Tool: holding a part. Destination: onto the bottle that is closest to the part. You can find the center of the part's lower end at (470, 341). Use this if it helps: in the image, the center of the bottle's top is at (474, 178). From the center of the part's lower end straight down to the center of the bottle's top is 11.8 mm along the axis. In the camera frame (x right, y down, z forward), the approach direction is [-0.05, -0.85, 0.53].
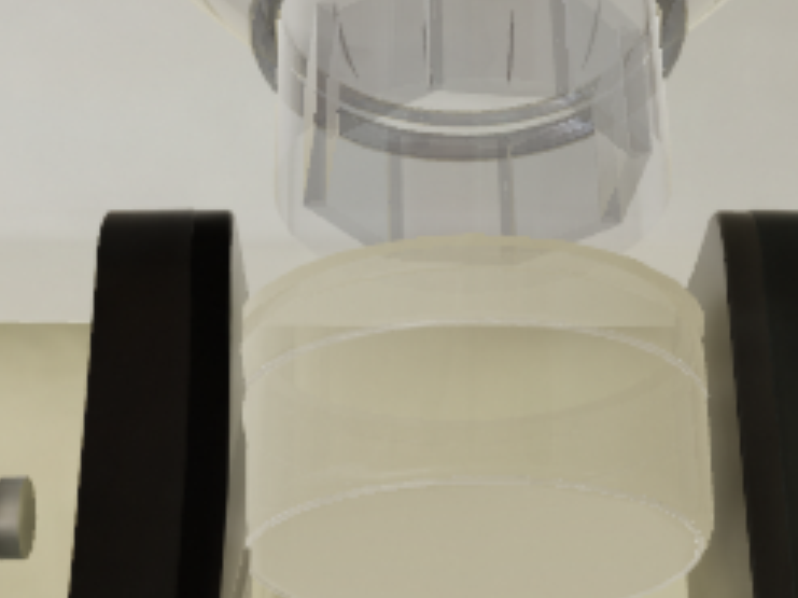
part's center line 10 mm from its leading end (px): (473, 504)
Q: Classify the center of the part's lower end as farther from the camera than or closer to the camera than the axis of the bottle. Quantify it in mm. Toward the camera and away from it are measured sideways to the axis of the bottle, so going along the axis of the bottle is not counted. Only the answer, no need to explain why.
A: closer, 0.7 mm
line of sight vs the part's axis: 66°
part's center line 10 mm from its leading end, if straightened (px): (475, 499)
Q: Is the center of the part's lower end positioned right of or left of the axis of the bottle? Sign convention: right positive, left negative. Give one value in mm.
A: -0.5
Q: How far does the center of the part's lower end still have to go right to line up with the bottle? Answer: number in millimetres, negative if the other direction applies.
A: 0.5
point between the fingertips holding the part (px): (469, 267)
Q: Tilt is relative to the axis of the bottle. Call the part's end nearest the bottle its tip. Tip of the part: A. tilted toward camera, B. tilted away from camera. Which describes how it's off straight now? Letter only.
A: A
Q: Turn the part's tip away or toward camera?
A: away
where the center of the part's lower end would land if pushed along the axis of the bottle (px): (465, 172)
